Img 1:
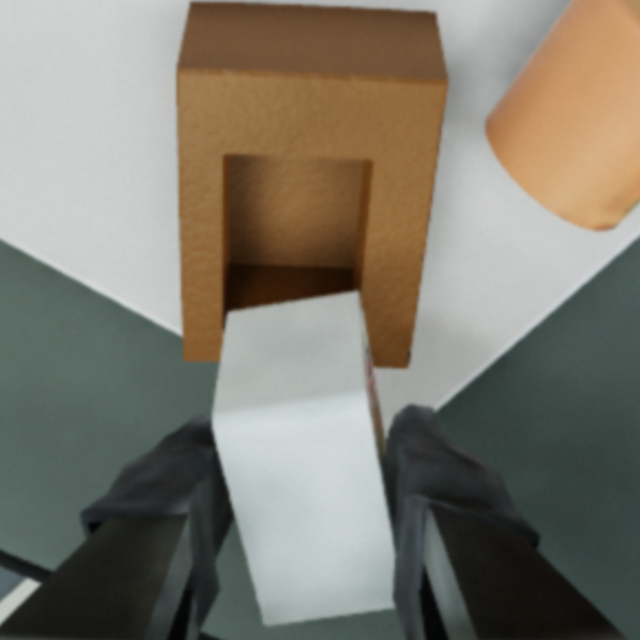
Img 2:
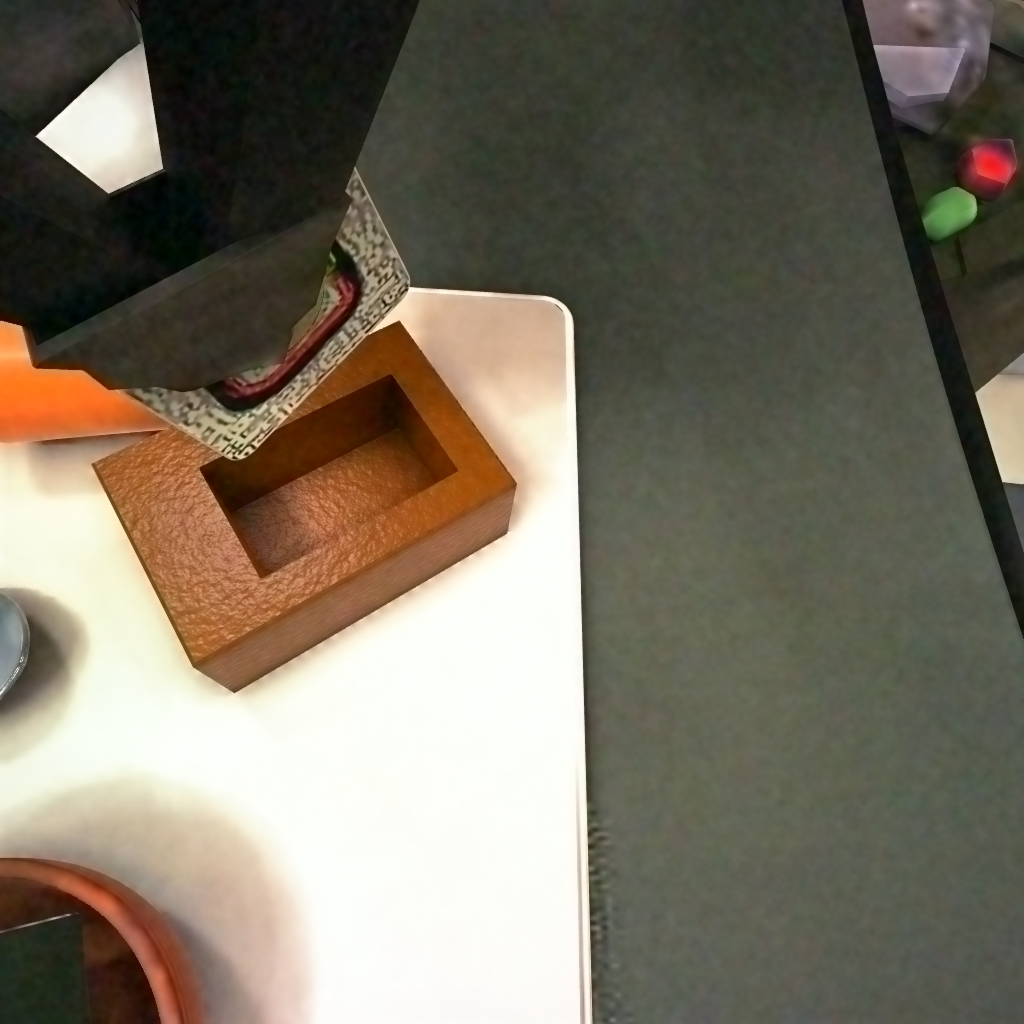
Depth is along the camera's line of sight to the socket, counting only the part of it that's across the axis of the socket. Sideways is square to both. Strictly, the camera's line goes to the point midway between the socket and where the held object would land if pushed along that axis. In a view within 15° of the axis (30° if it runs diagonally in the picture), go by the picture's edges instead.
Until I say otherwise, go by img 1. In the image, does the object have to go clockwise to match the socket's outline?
Yes.
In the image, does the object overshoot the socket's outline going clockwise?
No.
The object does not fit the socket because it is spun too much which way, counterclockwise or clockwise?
counterclockwise
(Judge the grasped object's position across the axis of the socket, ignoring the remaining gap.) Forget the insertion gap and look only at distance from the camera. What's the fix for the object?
Move it toward the camera.
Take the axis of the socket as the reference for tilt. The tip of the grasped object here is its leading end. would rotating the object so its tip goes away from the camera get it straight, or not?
no
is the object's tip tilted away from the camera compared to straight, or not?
yes
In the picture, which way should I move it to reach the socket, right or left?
left
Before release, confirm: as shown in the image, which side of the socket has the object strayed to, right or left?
Right
